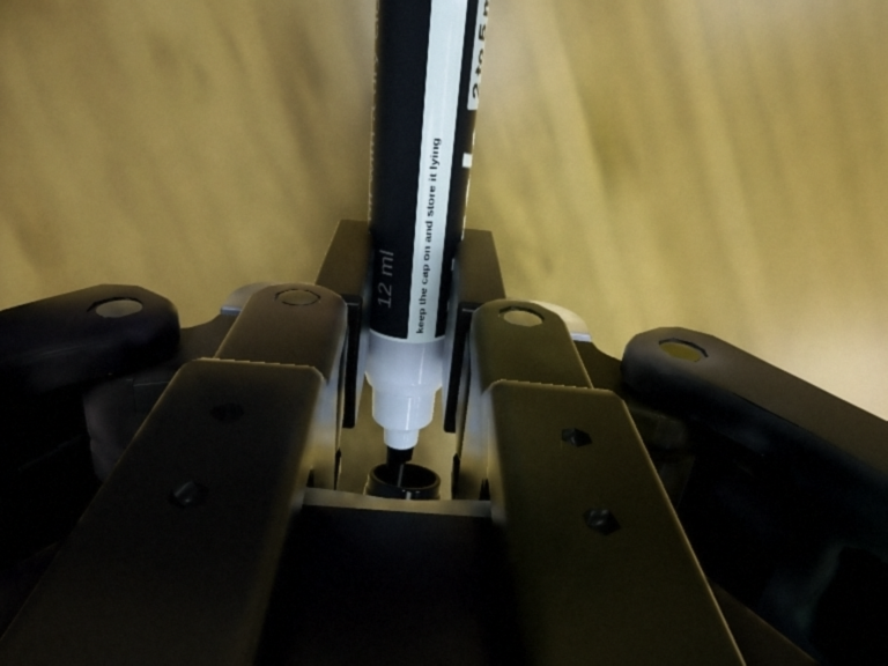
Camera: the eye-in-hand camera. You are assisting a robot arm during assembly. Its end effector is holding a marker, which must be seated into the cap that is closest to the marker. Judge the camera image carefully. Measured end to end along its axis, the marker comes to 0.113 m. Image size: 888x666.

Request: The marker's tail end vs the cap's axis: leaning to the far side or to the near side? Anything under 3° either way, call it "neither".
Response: Near side

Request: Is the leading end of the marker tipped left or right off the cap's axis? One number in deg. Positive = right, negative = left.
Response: 3

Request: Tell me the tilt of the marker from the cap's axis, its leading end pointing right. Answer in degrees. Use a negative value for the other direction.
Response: 3
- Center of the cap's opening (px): (405, 475)
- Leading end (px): (394, 468)
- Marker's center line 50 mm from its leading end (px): (410, 231)
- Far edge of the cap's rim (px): (406, 463)
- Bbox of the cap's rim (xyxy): [374, 463, 436, 488]
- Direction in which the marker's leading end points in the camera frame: [-0.09, 0.92, 0.38]
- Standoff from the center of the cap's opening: 1.0 mm
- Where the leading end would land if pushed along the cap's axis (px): (393, 473)
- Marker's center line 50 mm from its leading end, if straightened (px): (426, 226)
